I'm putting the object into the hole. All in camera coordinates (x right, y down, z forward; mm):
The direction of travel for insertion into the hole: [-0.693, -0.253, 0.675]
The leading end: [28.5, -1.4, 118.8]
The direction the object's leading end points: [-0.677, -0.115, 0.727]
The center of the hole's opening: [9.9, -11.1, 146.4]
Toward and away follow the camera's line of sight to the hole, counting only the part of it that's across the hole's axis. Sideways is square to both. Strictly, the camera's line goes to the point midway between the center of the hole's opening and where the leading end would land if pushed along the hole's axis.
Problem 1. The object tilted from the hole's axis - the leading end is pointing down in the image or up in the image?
Down
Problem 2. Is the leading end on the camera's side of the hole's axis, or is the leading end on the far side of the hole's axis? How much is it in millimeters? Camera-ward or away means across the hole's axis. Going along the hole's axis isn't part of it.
Camera's side, 6.6 mm
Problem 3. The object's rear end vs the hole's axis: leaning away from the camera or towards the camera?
Towards
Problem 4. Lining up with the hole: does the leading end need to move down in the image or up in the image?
Up
